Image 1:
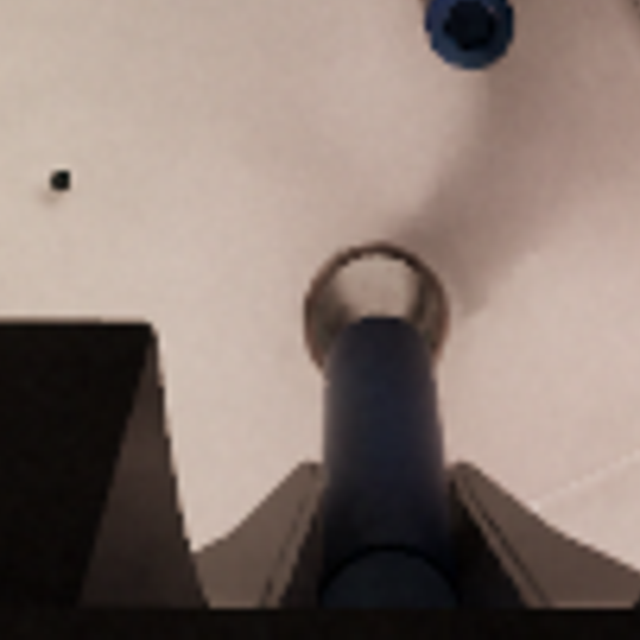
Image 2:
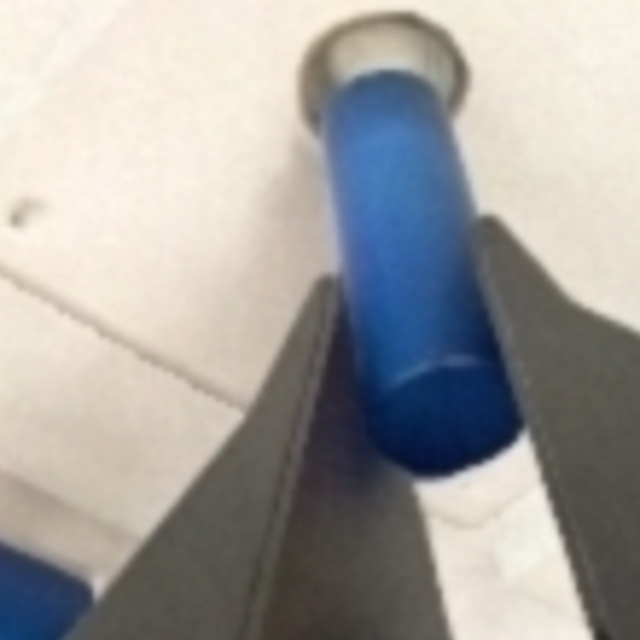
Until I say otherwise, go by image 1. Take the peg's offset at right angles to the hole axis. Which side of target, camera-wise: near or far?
Far.

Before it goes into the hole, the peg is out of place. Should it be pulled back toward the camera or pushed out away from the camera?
Pulled back

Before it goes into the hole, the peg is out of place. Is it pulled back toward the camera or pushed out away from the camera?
Pushed out
